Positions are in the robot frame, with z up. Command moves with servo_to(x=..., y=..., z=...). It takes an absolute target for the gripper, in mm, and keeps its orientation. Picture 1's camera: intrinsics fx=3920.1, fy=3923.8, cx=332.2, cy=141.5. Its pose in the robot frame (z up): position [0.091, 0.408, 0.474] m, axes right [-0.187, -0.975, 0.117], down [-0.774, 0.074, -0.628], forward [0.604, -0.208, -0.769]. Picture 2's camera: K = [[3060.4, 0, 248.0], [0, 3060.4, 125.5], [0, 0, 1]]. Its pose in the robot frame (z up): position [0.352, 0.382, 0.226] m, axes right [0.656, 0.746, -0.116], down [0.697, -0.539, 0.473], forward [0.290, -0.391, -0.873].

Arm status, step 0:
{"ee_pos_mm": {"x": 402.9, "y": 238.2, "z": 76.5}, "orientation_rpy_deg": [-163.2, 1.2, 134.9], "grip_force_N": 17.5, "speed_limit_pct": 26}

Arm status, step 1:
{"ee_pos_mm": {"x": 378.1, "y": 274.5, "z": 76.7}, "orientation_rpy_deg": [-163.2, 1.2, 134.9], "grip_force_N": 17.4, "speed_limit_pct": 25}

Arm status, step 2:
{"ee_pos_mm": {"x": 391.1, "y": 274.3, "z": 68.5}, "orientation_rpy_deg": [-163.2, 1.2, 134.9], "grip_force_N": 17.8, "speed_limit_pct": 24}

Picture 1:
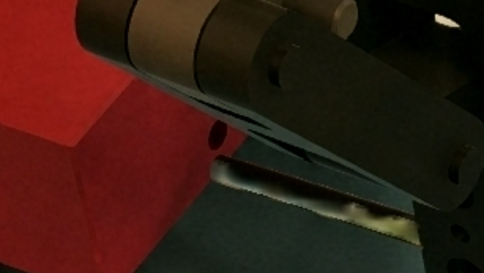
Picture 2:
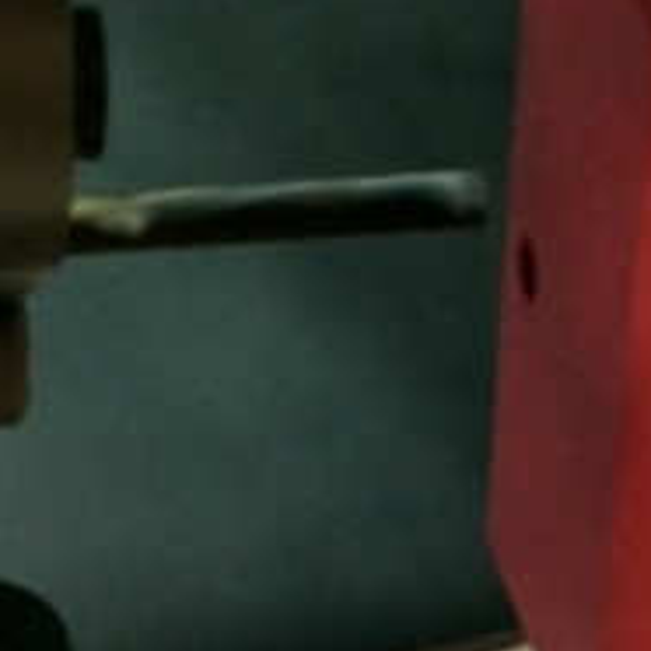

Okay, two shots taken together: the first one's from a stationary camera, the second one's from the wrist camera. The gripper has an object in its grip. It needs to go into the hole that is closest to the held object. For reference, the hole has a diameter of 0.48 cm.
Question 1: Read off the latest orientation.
[-163.2, 1.2, 134.9]
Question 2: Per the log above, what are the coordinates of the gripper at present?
{"x": 391.1, "y": 274.3, "z": 68.5}
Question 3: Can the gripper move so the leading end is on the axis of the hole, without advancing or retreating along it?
servo_to(x=395.3, y=270.5, z=68.8)
